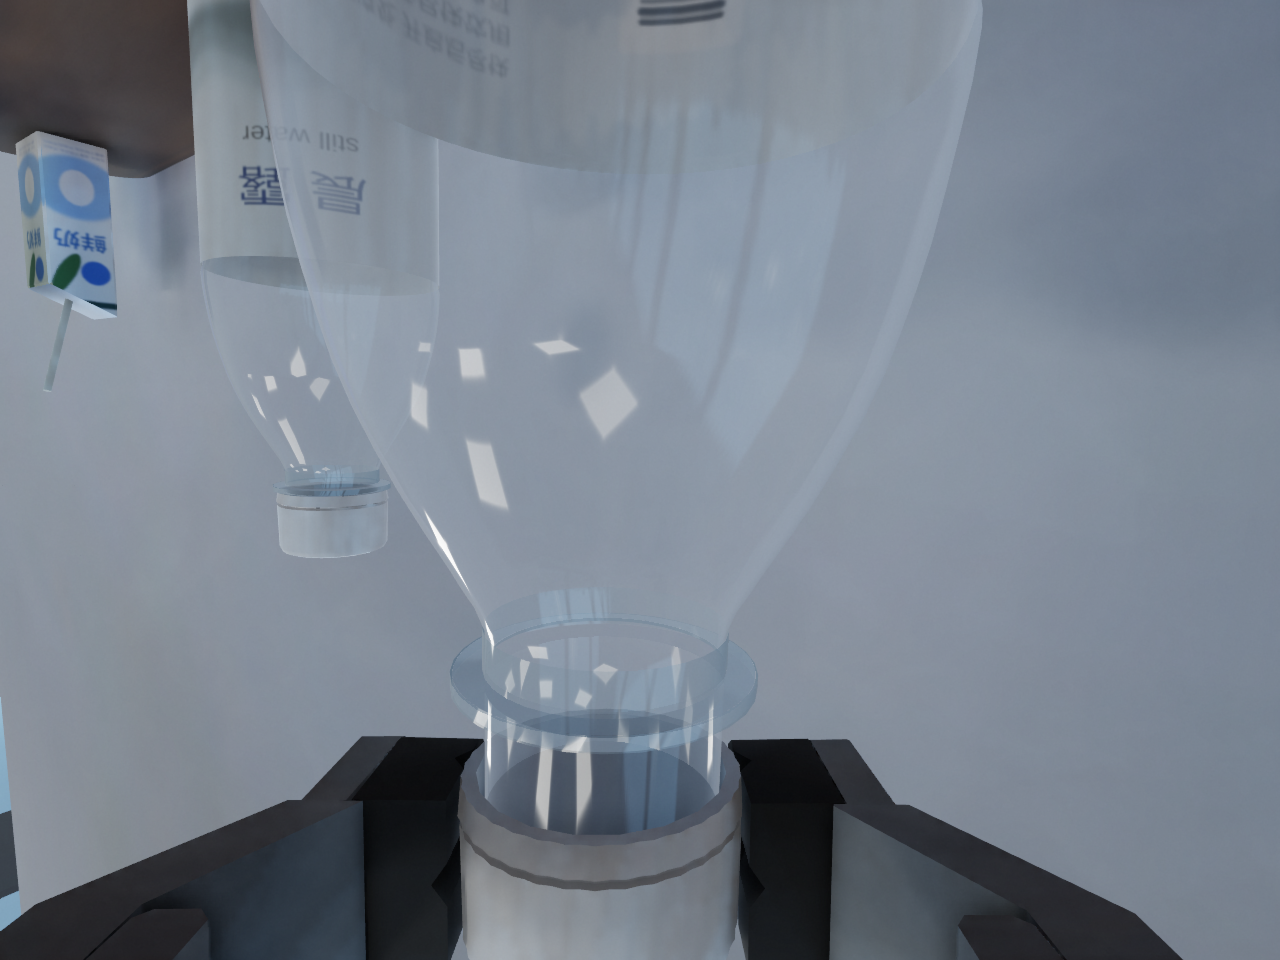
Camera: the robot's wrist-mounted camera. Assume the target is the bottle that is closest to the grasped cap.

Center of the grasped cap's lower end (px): (602, 763)
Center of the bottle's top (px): (605, 678)
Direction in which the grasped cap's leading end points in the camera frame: [0.01, -1.00, -0.05]
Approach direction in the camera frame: [0.03, -0.99, -0.12]

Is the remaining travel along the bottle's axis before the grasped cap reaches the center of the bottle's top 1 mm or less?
No
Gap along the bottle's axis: 9.9 mm
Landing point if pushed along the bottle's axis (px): (604, 679)
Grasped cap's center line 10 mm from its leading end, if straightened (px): (600, 845)
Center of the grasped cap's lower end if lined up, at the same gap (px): (603, 762)

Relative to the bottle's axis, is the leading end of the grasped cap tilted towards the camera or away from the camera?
Away

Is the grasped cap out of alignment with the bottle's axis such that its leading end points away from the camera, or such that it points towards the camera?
Away

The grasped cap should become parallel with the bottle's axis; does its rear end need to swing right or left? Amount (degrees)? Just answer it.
1° left
